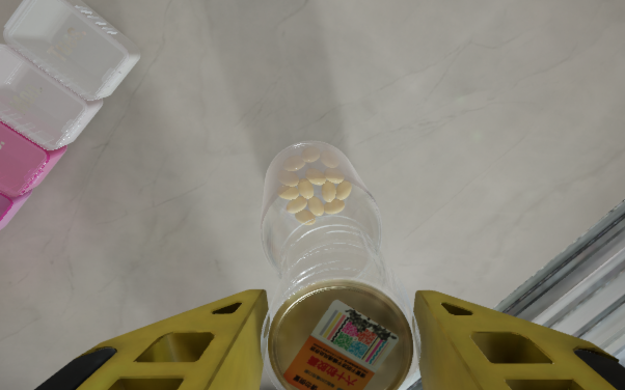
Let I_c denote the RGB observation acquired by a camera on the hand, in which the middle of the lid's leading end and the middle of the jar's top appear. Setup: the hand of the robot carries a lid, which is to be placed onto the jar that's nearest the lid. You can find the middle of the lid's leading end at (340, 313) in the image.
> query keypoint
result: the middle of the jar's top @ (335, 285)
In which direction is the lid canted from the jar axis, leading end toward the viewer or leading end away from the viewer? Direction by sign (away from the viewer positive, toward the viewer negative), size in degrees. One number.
12
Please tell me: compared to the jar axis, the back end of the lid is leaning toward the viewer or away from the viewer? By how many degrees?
12° toward
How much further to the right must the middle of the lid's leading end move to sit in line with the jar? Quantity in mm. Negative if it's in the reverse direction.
0
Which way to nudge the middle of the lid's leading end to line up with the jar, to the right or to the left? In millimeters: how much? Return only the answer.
0 mm
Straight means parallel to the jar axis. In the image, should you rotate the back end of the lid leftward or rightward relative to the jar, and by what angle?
Rightward, 9°
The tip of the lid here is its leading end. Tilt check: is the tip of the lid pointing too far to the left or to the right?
right
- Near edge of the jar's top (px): (324, 240)
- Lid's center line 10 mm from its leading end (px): (340, 336)
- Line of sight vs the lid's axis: 32°
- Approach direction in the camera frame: [-0.15, -0.30, 0.94]
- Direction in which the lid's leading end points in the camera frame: [0.04, -0.13, 0.99]
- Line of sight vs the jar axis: 38°
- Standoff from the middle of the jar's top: 12 mm
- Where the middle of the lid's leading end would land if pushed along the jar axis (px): (334, 285)
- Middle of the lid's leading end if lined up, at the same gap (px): (342, 312)
